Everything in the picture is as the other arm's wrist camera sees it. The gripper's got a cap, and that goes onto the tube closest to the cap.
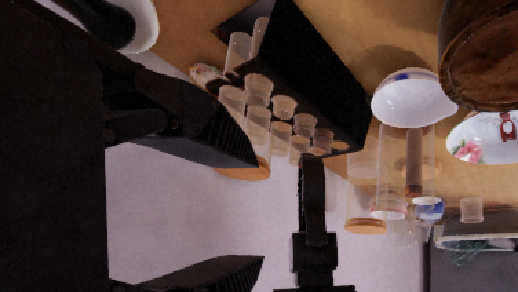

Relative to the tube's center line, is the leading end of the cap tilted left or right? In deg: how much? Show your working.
Leading end at (310, 158)
10 mm back along its center line: (308, 164)
If it were straight, that would be at (310, 165)
The difference has a component of 1.4 px left
At about 0.73 px/mm, that's 1.4 / 0.73 = 1.9 mm
Its rear end leans asin(1.9 / 10) = 11° that way, so its leading end points right
Answer: Right, 11°

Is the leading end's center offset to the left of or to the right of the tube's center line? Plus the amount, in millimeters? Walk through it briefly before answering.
Leading end at (310, 158), tube at (321, 151)
Gap along the axis ≈ 13.6 mm
Pushed straight on, it lands at (311, 149)
Its miss has a component of 10.2 px left
Scale that way ≈ 0.72 px/mm
Offset = 10.2 / 0.72 = 14.2 mm
Answer: Left, 14.2 mm

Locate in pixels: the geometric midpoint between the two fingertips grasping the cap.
(309, 160)

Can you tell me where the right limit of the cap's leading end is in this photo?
(321, 162)

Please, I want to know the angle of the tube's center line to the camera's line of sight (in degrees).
64°

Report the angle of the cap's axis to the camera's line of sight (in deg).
64°

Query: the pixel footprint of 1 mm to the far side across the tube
0.3

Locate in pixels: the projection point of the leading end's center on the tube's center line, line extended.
(320, 159)
